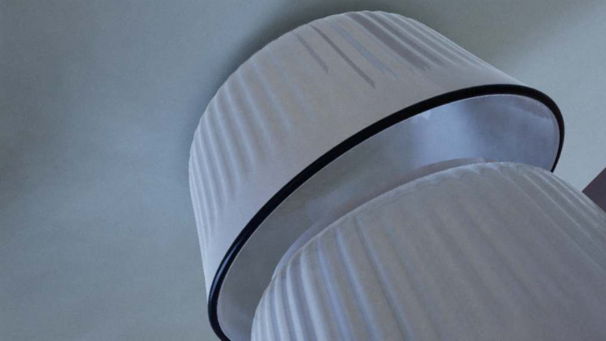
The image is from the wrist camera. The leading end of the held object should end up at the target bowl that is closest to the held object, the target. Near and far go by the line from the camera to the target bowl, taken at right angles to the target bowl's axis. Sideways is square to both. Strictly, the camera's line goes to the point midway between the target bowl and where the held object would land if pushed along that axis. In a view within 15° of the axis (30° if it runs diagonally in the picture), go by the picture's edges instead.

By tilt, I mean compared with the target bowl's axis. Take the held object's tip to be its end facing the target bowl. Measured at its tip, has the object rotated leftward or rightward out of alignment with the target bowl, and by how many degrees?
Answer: Rightward, 5°
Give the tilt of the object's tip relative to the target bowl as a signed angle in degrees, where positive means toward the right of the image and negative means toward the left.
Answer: +5°
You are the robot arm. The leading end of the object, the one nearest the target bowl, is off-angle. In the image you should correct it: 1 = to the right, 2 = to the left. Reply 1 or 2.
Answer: 2
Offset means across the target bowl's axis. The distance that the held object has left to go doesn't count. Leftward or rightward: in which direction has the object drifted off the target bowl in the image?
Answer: Leftward
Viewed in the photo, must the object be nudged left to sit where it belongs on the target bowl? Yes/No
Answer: No
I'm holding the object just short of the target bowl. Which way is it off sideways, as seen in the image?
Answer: Left.
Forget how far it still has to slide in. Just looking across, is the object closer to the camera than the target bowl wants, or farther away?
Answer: closer
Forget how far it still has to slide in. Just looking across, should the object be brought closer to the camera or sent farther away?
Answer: farther away
